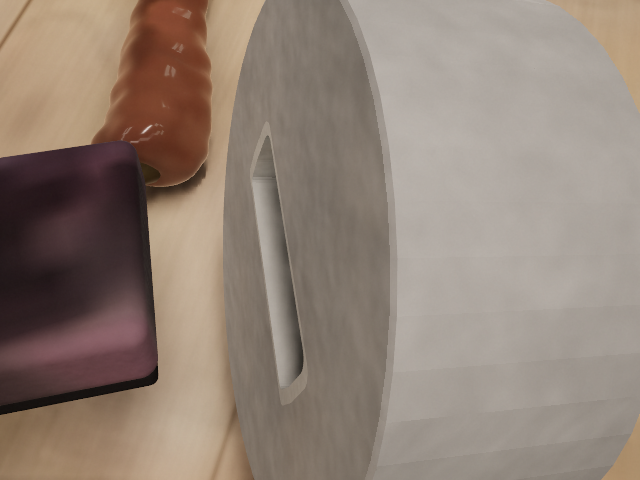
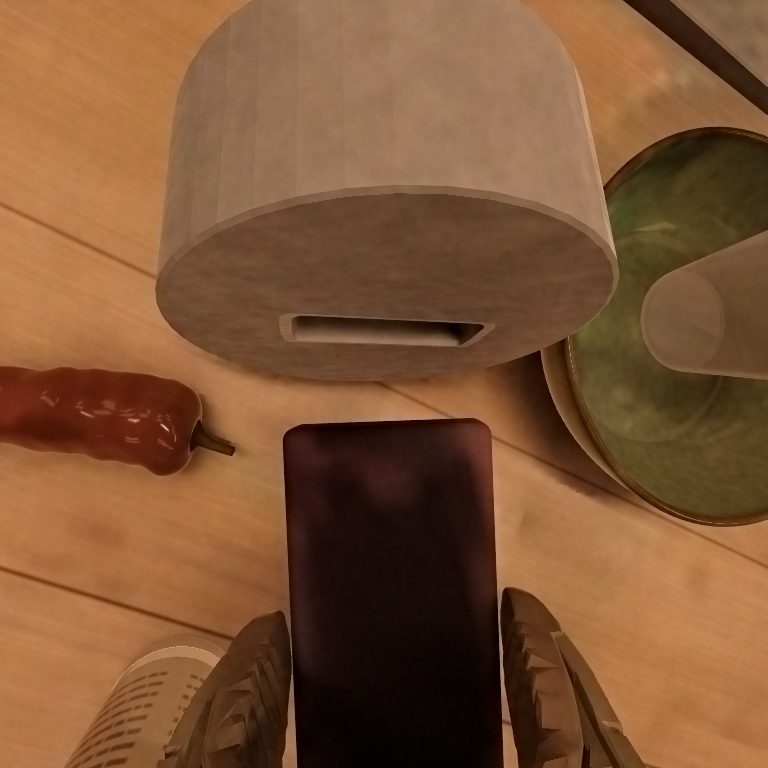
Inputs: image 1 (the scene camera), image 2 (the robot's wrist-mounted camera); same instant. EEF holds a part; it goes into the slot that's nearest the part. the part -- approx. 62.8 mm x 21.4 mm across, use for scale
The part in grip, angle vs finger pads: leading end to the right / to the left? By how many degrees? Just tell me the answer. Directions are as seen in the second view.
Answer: 1° right
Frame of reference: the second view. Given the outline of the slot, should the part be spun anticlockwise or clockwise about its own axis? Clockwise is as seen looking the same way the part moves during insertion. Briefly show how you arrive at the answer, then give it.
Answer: Across its leading end, its midline runs from (291, 425) to (482, 418)
Matched to the slot, that would run from (287, 428) to (474, 416)
So it's rolled about 15° anticlockwise
Answer: clockwise
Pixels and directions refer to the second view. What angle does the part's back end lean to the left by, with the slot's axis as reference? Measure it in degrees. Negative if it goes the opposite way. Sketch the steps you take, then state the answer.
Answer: Leading end at (386, 421)
50 mm back along its center line: (392, 577)
If it were straight, that would be at (393, 594)
The difference has a component of 0.6 px to the left
At about 3.29 px/mm, that's 0.6 / 3.29 = 0.2 mm
Its back end leans asin(0.2 / 50) = 0° that way
Answer: 0
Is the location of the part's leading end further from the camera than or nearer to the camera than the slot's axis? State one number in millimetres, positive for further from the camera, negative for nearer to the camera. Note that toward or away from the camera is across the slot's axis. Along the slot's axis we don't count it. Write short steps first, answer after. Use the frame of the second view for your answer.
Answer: The second view: leading end at (386, 421), slot at (387, 332)
The first view: leading end at (148, 251), slot at (274, 258)
Let g be the gap along the axis, d the offset away from the second view's camera, and s the offset to the right in the second view
s ≈ -1.7 mm
In the second view it looks 28.1 mm out along the axis: 0.93 g + 0.36 d = 28.1
In the first view it looks -2.3 mm across the axis (down is positive): 0.63 d + 0.77 s = -2.3
Solving: g = 30.8 mm, d = -1.6 mm
Answer: -1.6
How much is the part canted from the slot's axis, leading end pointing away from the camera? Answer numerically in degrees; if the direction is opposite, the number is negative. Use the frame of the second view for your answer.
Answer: -14
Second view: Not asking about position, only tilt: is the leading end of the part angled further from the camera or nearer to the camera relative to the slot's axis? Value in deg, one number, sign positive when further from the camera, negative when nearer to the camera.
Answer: -14
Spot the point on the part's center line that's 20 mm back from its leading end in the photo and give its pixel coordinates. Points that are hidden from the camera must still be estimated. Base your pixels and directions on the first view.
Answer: (60, 265)
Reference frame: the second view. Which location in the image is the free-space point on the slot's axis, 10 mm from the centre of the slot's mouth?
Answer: (388, 360)
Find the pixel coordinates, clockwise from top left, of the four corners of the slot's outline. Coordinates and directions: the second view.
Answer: (291, 315), (488, 324), (461, 346), (292, 340)
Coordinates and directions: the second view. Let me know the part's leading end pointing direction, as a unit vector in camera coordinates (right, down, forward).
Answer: [-0.04, -1.00, -0.01]
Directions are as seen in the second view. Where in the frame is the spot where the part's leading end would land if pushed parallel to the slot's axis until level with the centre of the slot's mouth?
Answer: (382, 331)
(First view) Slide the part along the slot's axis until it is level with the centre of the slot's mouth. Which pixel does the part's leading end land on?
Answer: (274, 249)
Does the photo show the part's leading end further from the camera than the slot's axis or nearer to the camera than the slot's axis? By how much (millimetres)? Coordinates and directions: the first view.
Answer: 0.1 mm nearer
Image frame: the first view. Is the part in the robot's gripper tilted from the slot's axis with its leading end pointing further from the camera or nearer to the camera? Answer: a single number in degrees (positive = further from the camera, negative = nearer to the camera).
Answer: -11
